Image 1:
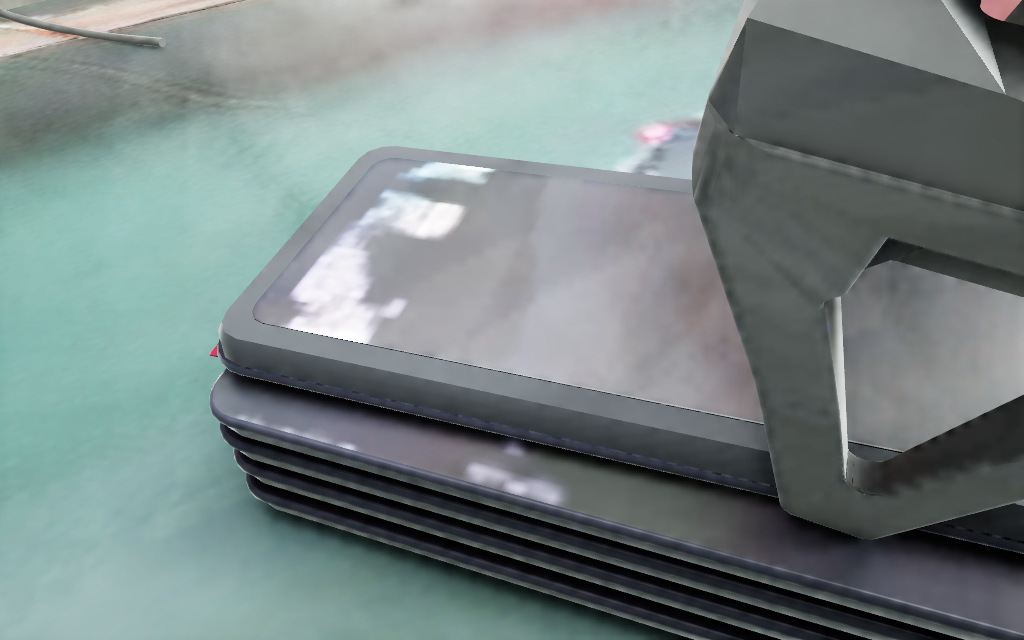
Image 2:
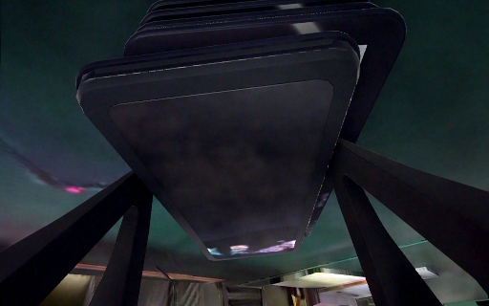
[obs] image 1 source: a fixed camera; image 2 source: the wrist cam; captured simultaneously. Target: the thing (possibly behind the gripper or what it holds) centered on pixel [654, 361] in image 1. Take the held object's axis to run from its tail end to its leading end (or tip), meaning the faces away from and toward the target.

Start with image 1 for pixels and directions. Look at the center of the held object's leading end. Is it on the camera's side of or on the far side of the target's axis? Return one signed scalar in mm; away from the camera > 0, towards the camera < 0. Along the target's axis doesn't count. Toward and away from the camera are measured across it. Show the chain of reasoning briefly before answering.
Image 1: leading end at x=654, y=312, target at x=654, y=361
Image 2: leading end at x=243, y=201, target at x=263, y=192
Let g be the gap along the axis, d the offset away from image 1's camera, and s the offset to the right in image 1
s ≈ -0.1 mm
In image 1 it looks 9.8 mm out along the axis: 0.71 g + 0.71 d = 9.8
In image 2 it looks -10.9 mm across the axis (right is positive): -0.98 d - 0.19 s = -10.9
Solving: g = 2.7 mm, d = 11.1 mm
Answer: +11.1
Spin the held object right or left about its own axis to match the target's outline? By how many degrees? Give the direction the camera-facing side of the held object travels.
2° left
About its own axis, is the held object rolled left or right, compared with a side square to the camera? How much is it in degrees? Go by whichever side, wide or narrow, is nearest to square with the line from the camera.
13° left
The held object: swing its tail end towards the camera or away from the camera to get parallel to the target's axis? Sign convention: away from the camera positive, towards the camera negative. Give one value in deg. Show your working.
Leading end at x=654, y=312
10 mm back along its center line: x=655, y=274
If it were straight, that would be at x=655, y=273
The difference has a component of 0.8 px towards the camera
At about 3.28 px/mm, that's 0.8 / 3.28 = 0.2 mm
Its tail end leans asin(0.2 / 10) = 1° that way, so its leading end points away from the camera
Answer: +1
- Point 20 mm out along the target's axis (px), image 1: x=655, y=280
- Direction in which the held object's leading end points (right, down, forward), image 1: [0.10, 0.73, 0.68]
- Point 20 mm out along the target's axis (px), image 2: x=267, y=229
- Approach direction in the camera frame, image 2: [-0.05, -0.78, 0.62]
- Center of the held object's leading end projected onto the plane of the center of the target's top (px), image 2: x=243, y=196
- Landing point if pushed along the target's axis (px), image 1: x=654, y=322
